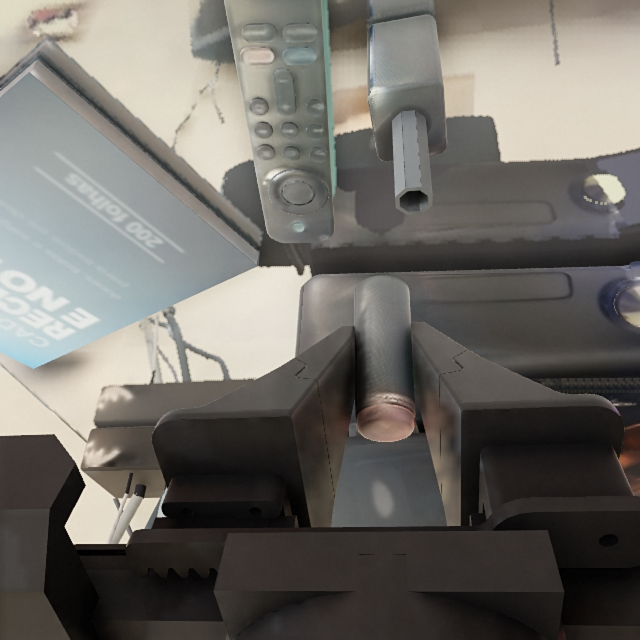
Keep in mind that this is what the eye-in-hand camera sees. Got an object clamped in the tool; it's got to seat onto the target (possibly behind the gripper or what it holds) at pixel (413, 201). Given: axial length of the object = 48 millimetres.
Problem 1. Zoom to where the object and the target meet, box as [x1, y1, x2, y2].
[190, 110, 510, 430]
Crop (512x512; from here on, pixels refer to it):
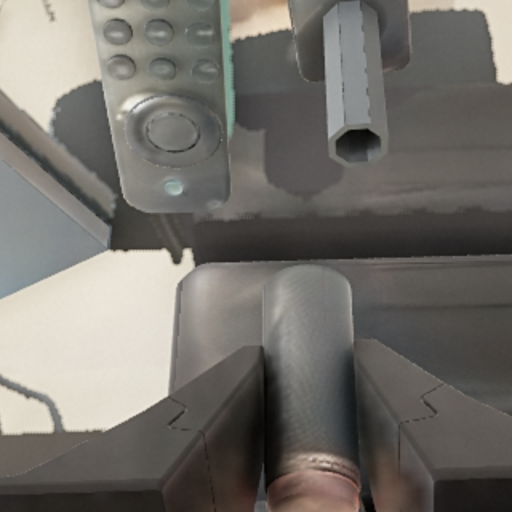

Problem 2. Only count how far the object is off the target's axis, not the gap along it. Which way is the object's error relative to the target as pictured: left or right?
Left

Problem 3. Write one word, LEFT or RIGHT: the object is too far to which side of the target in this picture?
LEFT

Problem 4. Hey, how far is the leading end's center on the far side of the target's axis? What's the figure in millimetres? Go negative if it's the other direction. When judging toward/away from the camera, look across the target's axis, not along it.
+8

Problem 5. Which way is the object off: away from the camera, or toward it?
away

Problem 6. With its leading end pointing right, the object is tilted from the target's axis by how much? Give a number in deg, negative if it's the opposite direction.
0
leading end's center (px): (306, 292)
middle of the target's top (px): (358, 145)
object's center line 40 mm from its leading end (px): (312, 475)
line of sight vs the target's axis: 44°
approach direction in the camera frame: [0.04, -0.82, 0.58]
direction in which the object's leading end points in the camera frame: [0.04, -0.81, 0.59]
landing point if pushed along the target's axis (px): (304, 175)
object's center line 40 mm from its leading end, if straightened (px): (310, 477)
